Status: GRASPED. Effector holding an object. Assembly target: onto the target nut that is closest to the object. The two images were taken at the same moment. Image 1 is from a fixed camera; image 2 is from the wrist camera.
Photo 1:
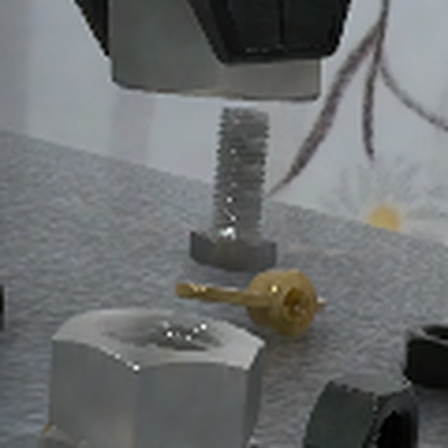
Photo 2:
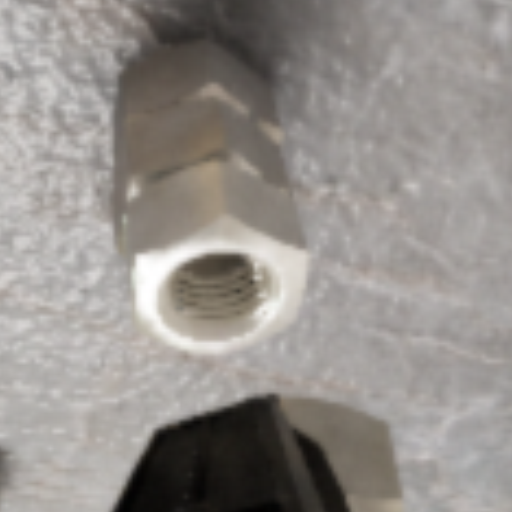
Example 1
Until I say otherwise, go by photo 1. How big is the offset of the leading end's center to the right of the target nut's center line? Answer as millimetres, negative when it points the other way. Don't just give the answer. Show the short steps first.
Leading end at [218, 94], target nut at [164, 330]
Gap along the axis ≈ 29.3 mm
Pushed straight on, it lands at [198, 330]
Its miss has a component of 33.8 px right
Scale that way ≈ 8.25 px/mm
Offset = 33.8 / 8.25 = 4.1 mm
=> 4.1

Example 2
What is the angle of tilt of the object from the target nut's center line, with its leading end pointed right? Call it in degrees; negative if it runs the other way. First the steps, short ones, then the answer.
Leading end at [218, 94]
10 mm back along its center line: [217, 6]
If it were straight, that would be at [225, 7]
The difference has a component of 7.5 px left
At about 8.86 px/mm, that's 7.5 / 8.86 = 0.8 mm
Its rear end leans asin(0.8 / 10) = 5° that way, so its leading end points right
=> 5
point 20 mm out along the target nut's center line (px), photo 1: [176, 169]
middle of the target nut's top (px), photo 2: [220, 297]
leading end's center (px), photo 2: [287, 458]
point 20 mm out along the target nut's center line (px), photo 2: [243, 413]
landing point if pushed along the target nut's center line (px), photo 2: [248, 281]
